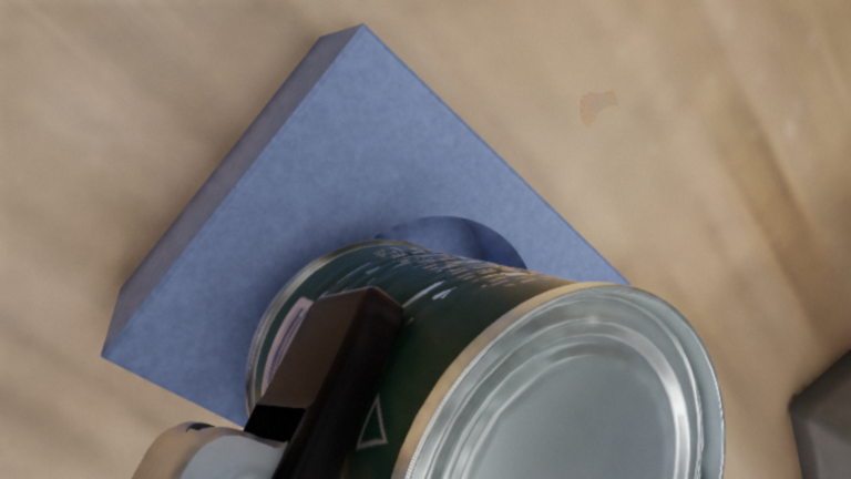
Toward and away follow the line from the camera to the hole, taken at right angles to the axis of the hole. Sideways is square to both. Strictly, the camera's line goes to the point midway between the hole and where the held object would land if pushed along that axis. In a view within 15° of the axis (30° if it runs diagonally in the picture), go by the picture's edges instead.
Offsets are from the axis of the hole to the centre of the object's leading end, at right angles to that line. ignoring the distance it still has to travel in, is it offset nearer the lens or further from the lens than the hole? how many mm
nearer the lens, 13 mm

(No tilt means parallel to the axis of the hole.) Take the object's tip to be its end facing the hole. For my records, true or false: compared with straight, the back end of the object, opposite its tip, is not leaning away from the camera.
True

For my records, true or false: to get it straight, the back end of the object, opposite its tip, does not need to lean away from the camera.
False

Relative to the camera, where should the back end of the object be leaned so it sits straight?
Away from the camera

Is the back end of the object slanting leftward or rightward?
It slants rightward.

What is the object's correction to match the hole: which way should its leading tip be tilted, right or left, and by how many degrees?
Right, 11 degrees

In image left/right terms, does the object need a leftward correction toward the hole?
No

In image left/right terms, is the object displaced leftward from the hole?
Yes
